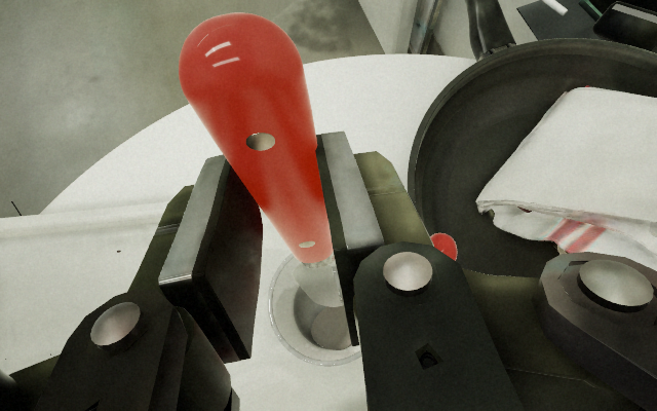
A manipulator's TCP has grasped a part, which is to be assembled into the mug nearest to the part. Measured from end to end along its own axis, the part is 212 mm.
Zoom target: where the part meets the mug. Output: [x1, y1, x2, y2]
[210, 171, 450, 411]
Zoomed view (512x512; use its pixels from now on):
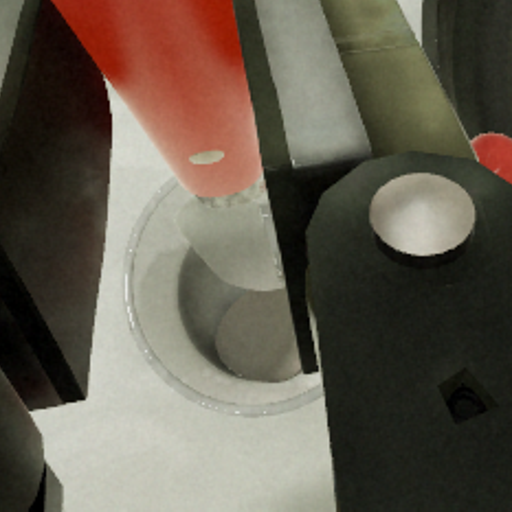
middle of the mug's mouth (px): (251, 275)
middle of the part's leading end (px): (267, 288)
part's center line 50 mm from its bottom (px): (253, 255)
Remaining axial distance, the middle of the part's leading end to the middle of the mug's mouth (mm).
Can't tell exactly from nearly end-on: probably 0 to 8 mm. A look from the side would settle it.
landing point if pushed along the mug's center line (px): (268, 289)
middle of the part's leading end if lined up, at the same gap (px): (250, 274)
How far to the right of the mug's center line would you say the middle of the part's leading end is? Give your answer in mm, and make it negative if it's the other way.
5.2
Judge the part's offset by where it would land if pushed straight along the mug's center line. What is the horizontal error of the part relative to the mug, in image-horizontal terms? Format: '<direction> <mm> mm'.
right 5.2 mm
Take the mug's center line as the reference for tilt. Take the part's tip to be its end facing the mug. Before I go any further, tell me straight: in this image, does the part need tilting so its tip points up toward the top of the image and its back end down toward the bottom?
Yes
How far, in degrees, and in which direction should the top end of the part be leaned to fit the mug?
2° to the right
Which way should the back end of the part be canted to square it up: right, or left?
It should be canted right.
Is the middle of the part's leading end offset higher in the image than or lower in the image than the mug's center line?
lower
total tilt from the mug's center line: 6°
